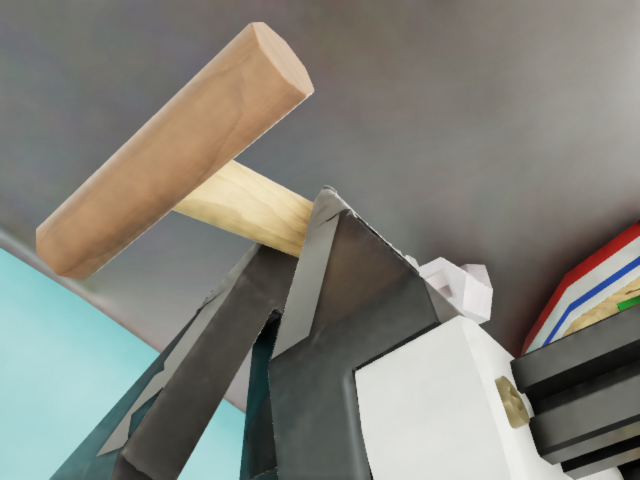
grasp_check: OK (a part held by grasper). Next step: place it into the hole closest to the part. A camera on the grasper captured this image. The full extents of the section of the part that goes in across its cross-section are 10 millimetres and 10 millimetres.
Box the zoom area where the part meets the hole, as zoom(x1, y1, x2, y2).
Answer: zoom(360, 220, 490, 350)
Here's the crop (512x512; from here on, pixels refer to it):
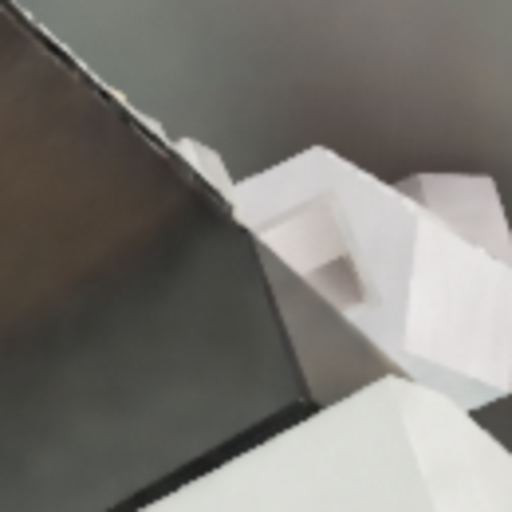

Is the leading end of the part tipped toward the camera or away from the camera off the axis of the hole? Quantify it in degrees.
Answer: 3.9° toward

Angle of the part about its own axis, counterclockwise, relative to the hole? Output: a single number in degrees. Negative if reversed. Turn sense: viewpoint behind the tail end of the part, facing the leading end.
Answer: +3.0

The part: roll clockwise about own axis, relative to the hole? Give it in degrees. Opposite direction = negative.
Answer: -3.0

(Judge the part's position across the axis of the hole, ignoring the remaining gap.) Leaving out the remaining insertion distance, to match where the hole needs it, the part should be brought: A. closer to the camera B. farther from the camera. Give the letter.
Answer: B
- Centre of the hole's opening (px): (300, 272)
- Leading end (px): (210, 235)
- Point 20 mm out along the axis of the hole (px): (226, 240)
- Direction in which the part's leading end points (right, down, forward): [0.58, 0.26, 0.77]
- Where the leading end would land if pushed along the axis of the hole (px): (335, 289)
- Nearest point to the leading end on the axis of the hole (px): (172, 216)
